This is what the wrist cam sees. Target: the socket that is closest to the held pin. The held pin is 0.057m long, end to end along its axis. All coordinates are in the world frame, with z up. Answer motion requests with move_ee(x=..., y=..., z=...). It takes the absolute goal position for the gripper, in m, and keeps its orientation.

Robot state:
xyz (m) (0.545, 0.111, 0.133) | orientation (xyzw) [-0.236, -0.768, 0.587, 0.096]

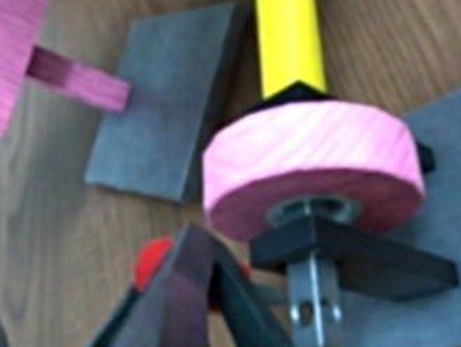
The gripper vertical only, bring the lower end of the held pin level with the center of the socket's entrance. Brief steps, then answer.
Now at (0.545, 0.111, 0.133)
Move by (0.000, 0.000, -0.002)
x: 0.545 + 0.000 = 0.545
y: 0.111 + 0.000 = 0.111
z: 0.133 - 0.002 = 0.131
Final answer: move_ee(x=0.545, y=0.111, z=0.131)

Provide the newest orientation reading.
[-0.236, -0.768, 0.587, 0.096]
